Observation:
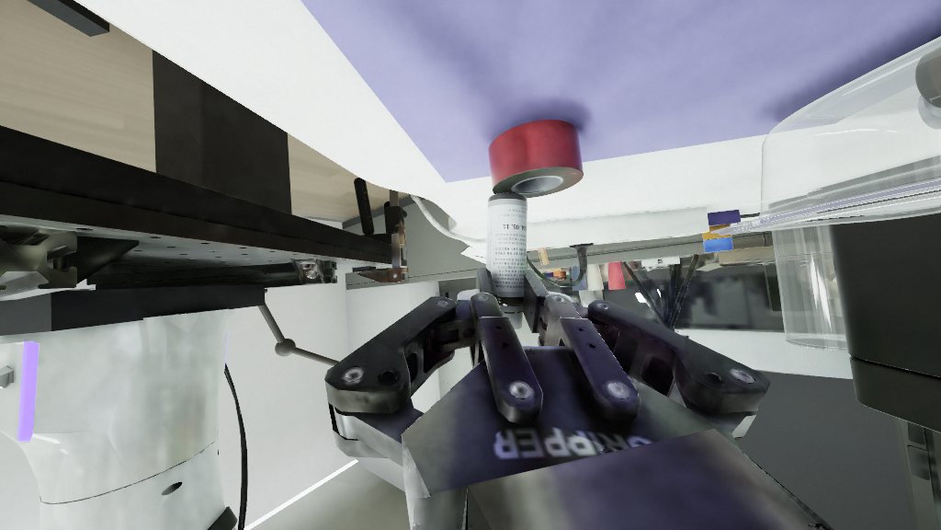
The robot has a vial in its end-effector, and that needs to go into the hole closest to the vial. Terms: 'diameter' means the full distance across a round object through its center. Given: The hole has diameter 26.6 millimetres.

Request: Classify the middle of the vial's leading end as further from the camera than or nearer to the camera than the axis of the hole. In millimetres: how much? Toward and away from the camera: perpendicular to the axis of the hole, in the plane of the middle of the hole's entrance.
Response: Further, 1 mm
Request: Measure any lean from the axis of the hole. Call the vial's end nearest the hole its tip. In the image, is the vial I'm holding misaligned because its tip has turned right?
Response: Yes
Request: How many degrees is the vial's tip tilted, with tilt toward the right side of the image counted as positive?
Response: 7°
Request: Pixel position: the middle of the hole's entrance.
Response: (536, 185)
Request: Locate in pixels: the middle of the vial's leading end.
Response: (507, 197)
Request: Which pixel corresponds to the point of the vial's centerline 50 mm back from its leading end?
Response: (505, 280)
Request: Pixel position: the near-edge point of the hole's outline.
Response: (537, 177)
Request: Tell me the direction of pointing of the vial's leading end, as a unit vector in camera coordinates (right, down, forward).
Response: [0.03, -1.00, 0.02]
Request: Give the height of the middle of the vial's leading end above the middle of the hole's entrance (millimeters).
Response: 4 mm
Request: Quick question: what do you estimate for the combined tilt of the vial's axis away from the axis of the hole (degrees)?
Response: 7°
